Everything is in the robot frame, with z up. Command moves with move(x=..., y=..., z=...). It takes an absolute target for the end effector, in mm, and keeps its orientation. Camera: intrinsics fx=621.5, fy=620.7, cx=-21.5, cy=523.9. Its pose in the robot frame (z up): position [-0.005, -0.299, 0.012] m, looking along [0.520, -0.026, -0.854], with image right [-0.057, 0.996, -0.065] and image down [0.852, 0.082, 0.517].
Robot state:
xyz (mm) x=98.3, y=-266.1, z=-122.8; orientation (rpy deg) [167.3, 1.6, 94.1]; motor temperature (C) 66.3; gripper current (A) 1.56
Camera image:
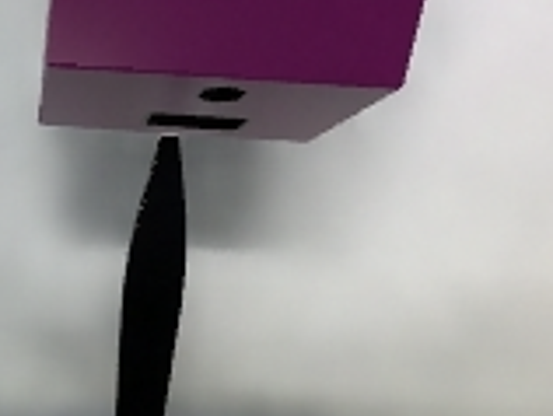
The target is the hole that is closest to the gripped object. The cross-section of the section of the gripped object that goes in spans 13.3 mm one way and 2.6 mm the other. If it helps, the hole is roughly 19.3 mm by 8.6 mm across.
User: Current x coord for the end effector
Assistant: 98.3 mm
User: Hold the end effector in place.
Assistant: move(x=98.3, y=-266.1, z=-122.8)
